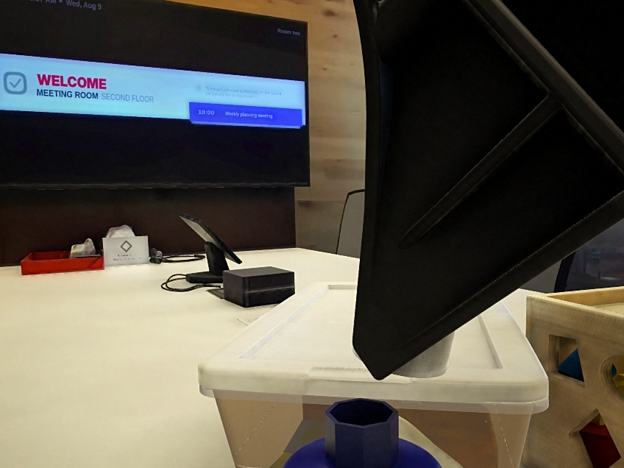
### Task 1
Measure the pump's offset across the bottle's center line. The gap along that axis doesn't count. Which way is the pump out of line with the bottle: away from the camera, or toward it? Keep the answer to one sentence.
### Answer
It is out of line toward the camera.
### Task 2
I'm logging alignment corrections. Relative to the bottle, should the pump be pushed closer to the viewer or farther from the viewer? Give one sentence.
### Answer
It should be pushed farther from the viewer.
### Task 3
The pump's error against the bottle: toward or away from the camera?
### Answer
Toward
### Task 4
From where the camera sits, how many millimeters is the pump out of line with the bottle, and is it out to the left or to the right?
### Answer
11.3 mm, to the right
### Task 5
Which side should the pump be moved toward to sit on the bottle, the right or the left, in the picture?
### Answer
left
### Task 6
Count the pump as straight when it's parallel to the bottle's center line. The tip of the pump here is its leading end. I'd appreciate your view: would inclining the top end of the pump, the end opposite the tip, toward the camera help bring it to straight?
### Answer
No
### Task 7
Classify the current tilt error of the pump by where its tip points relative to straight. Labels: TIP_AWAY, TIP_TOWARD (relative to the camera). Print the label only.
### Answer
TIP_AWAY
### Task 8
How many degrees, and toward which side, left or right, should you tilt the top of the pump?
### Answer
10.7 degrees, left
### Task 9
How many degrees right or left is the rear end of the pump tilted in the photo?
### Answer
10.7° right.
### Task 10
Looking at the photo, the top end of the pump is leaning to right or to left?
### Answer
right
